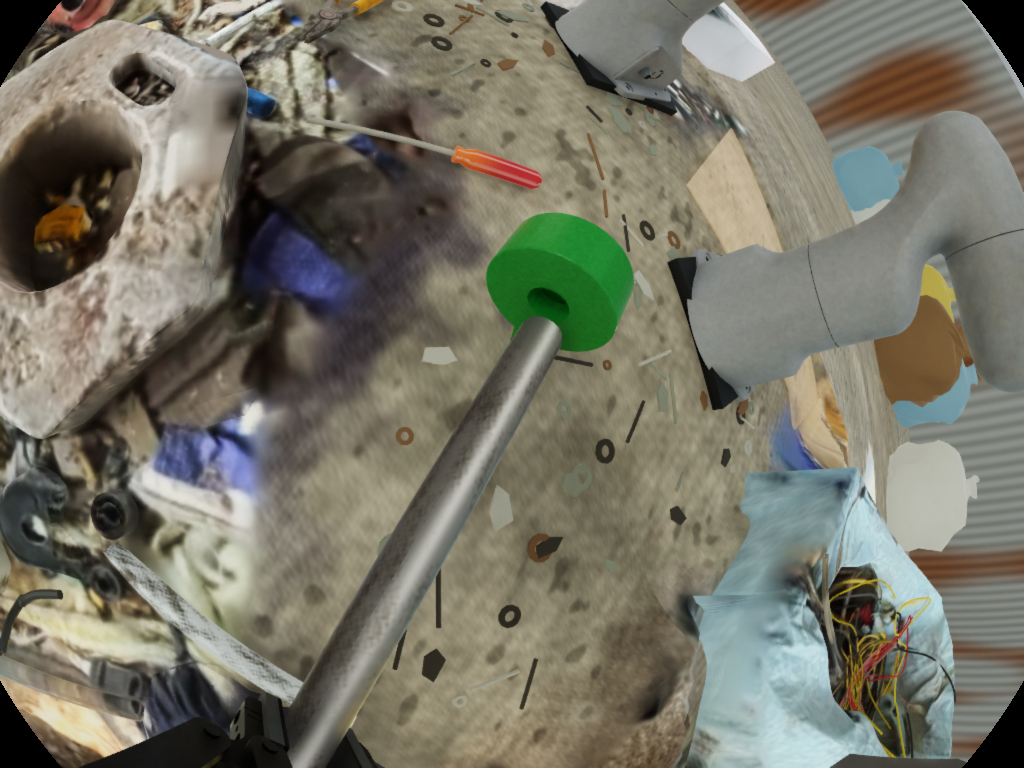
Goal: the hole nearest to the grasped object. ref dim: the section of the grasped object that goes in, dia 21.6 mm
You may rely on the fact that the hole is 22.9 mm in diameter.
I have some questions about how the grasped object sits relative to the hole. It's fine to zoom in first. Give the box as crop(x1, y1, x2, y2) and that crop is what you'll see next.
crop(410, 240, 660, 490)
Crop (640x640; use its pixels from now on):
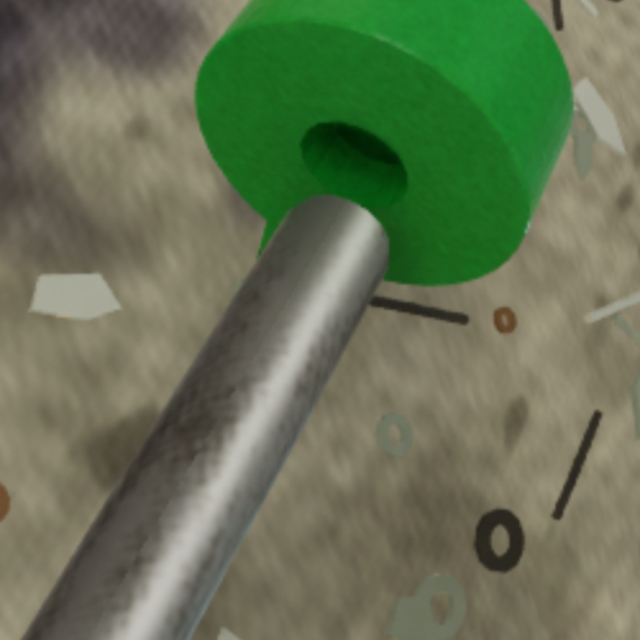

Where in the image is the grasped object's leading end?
(341, 234)

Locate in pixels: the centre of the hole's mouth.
(353, 165)

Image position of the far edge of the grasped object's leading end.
(323, 262)

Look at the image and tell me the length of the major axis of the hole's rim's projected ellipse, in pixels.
118 px

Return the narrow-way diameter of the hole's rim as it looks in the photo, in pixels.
71 px

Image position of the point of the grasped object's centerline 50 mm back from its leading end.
(222, 438)

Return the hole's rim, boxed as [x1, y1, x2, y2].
[300, 121, 408, 207]

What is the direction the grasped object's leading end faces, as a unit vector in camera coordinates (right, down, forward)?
[0.43, -0.74, 0.51]

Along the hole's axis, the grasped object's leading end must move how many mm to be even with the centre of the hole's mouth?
13.6 mm

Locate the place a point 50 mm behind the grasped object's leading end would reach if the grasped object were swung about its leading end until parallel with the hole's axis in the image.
(216, 448)

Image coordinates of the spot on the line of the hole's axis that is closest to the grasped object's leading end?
(324, 214)

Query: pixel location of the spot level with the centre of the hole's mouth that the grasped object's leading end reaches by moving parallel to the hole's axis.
(369, 185)

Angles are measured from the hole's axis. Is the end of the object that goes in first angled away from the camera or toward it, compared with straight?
away

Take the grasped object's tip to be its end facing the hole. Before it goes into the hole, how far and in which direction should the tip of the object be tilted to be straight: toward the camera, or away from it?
6° toward the camera

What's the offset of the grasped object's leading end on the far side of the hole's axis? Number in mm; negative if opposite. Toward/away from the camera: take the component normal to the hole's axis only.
2.8

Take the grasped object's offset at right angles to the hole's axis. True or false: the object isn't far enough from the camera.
False

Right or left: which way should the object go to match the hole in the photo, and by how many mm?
Left, 4.6 mm

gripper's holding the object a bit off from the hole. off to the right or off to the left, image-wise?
to the right
